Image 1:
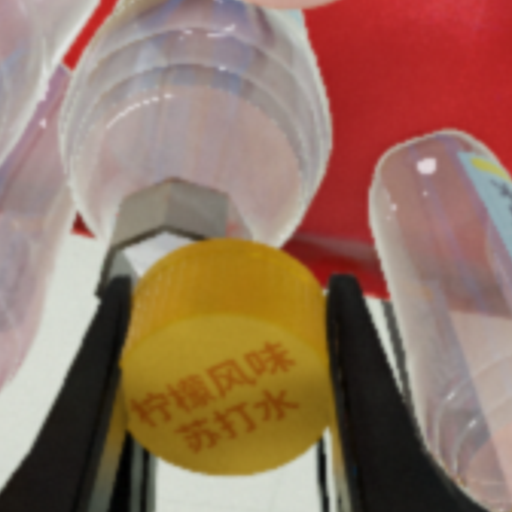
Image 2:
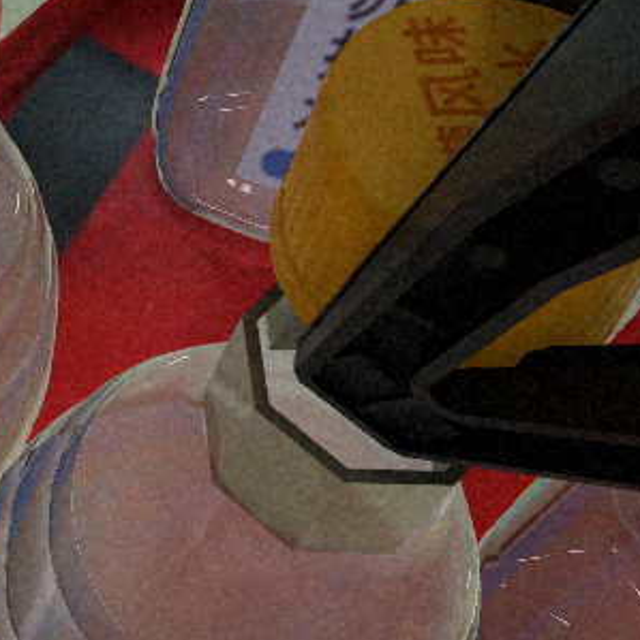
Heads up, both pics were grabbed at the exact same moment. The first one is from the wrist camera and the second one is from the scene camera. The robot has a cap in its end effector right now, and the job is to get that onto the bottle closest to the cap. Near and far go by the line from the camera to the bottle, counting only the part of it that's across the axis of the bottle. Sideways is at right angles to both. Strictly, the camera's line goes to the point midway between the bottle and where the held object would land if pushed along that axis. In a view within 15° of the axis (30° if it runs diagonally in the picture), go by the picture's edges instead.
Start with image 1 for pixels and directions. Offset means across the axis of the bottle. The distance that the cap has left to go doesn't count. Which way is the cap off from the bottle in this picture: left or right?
right

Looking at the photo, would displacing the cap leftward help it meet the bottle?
Yes

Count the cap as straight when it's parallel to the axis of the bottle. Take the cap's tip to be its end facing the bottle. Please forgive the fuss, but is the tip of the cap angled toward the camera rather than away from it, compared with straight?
No
